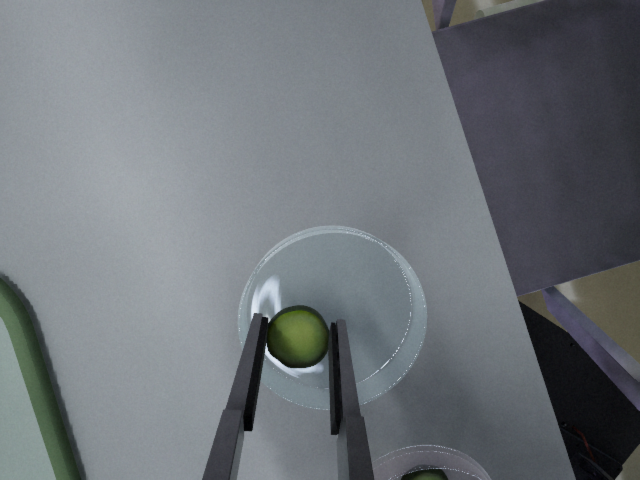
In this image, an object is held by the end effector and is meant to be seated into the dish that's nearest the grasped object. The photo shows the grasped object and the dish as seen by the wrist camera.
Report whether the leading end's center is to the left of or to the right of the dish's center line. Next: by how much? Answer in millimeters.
Left, 18.9 mm

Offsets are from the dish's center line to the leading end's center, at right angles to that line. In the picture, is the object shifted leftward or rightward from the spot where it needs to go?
It's shifted leftward.

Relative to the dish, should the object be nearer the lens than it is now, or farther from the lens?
Nearer

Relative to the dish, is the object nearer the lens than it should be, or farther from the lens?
Farther
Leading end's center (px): (297, 335)
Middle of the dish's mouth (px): (334, 324)
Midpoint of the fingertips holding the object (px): (298, 327)
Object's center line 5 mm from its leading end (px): (297, 340)
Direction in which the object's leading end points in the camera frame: [-0.06, -0.16, 0.99]
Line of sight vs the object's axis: 26 degrees
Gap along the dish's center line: 3.8 mm
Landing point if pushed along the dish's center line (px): (298, 332)
